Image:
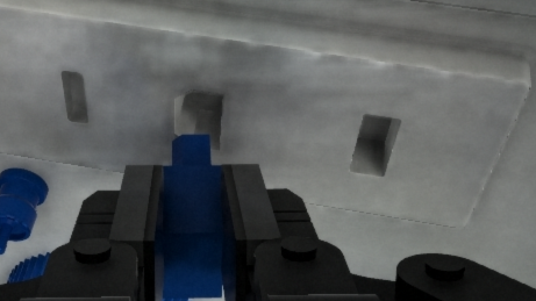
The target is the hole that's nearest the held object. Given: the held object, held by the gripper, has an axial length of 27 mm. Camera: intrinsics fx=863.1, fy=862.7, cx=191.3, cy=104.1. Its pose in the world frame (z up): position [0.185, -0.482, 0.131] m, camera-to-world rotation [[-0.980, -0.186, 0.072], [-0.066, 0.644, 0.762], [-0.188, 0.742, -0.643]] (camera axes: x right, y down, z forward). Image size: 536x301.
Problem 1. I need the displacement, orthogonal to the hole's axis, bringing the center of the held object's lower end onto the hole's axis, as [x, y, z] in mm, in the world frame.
[0.1, -3.6, 0.0]

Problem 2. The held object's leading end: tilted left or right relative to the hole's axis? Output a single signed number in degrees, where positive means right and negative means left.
-11

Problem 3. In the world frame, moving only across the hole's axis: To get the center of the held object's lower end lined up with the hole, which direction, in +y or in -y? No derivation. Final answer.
-y

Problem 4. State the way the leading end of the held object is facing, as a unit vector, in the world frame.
[0.20, 0.10, -0.98]

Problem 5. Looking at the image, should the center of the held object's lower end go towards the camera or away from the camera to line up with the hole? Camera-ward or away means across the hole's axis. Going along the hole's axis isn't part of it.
Towards

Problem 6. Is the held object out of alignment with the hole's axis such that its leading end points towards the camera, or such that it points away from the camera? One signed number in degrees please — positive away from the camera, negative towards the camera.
+7
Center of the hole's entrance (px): [198, 120]
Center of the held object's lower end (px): [190, 161]
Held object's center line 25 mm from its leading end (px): [192, 259]
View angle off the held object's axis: 48°
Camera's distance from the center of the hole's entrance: 18.4 cm
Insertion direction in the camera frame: [0.19, -0.74, 0.64]

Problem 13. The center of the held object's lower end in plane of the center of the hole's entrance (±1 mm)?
No
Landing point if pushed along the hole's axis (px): [197, 131]
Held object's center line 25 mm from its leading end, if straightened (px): [165, 263]
